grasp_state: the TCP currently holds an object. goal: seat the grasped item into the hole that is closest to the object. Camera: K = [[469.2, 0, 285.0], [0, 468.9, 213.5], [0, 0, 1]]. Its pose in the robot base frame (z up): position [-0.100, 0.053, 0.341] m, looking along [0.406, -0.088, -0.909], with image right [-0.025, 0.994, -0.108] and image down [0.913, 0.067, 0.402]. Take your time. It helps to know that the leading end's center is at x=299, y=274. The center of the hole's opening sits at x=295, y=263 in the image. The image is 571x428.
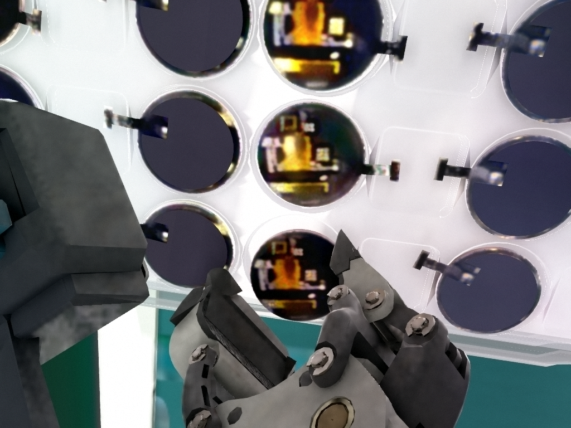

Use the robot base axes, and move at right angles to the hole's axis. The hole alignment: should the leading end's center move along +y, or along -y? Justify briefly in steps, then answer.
Move right ≈ -2.7 mm, along [0.11, 0.99, 0.00]
Move to the far side ≈ -3.3 mm, along [0.99, -0.11, 0.00]
y: -2.7 × 0.99 + -3.3 × -0.11 = -2.3 mm
Final answer: -y
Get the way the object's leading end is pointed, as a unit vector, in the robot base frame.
[0.09, -0.02, -1.00]
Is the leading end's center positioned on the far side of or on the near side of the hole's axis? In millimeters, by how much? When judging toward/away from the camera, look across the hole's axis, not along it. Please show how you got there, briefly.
Leading end at x=299, y=274, hole at x=295, y=263
Gap along the axis ≈ 4.2 mm
Pushed straight in, it lands at x=300, y=270
Its miss has a component of 6.1 px to the far side
Scale that way ≈ 1.85 px/mm
Offset = 6.1 / 1.85 = 3.3 mm
Final answer: 3.3 mm to the far side
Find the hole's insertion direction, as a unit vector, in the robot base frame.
[0.00, 0.00, -1.00]
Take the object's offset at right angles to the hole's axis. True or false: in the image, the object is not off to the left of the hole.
True
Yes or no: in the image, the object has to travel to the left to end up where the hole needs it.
Yes
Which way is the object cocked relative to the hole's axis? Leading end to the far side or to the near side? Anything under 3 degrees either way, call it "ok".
Far side
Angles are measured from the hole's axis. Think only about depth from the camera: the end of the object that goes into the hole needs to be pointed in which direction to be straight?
Toward the camera
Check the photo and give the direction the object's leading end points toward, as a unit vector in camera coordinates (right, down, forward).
[0.09, -0.32, 0.94]
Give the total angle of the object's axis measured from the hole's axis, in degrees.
5
